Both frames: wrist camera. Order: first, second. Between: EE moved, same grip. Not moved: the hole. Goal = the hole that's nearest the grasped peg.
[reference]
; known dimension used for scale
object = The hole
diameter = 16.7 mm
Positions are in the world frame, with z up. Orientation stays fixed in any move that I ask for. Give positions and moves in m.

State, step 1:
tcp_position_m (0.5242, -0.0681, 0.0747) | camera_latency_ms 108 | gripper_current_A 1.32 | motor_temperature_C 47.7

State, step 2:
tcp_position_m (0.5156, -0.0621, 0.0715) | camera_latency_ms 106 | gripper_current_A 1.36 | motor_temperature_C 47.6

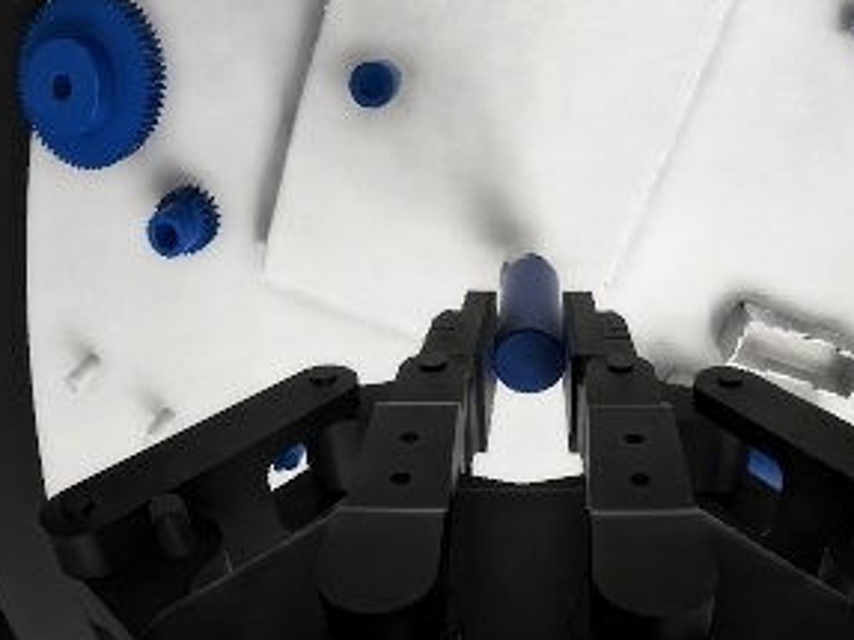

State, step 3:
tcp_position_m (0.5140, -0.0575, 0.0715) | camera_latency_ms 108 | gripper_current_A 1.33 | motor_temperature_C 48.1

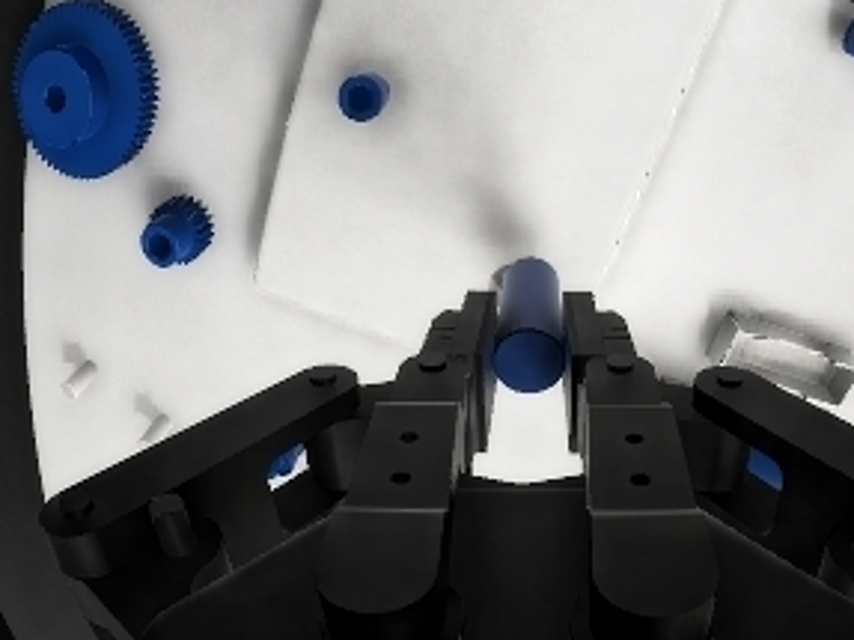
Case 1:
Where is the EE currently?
(0.5140, -0.0575, 0.0715)
